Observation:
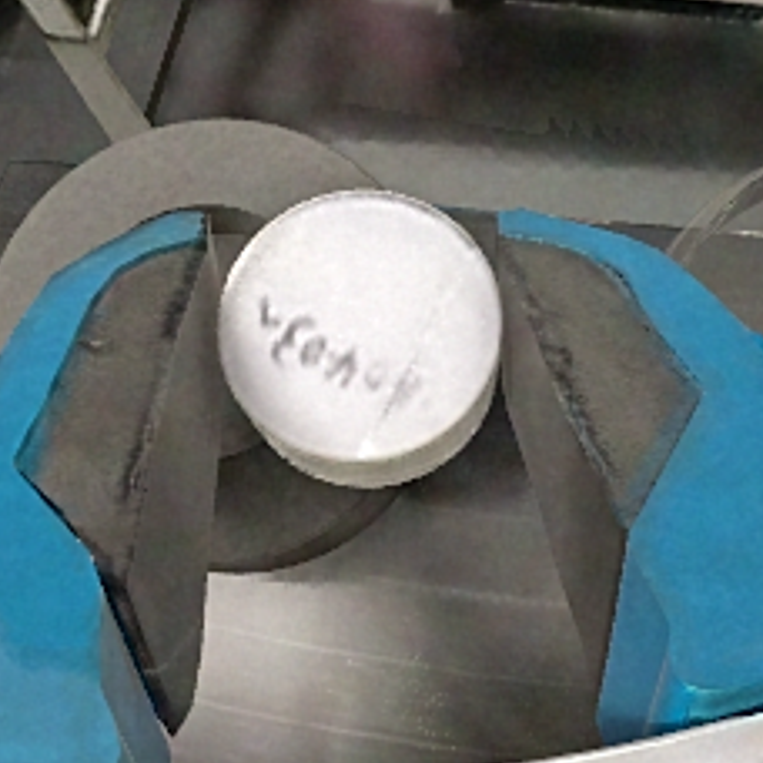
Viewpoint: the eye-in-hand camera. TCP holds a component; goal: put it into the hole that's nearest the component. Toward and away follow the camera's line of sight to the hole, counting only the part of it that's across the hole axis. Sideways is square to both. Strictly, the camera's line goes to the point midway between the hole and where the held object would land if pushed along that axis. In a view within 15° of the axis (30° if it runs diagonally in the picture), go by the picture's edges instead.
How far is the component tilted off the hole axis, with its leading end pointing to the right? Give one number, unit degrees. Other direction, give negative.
0
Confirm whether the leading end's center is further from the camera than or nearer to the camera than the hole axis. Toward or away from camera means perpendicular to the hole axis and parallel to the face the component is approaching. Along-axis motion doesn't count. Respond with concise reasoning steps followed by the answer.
Leading end at (368, 359), hole at (194, 327)
Gap along the axis ≈ 4.7 mm
Pushed straight in, it lands at (371, 366)
Its miss has a component of 127.8 px nearer to the camera
Scale that way ≈ 5.74 px/mm
Offset = 127.8 / 5.74 = 22.3 mm
Answer: Nearer
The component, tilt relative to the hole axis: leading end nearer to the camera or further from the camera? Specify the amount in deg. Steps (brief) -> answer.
If it were straight, the component would be seen about 15° from end-on
It's seen about 13° from end-on
Its top leans 15 - 13 = 2° nearer to the camera, so its leading end points further from the camera
Answer: 2° further
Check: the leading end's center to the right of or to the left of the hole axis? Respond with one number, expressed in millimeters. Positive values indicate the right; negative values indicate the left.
20.8
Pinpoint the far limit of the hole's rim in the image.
(134, 225)
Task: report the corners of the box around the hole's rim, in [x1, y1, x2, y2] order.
[68, 204, 329, 461]
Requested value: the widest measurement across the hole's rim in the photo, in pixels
267
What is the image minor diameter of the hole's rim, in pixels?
249
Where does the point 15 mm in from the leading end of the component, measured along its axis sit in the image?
(361, 336)
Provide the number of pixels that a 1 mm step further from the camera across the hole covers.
5.5
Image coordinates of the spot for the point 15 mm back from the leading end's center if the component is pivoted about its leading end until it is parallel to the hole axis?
(359, 333)
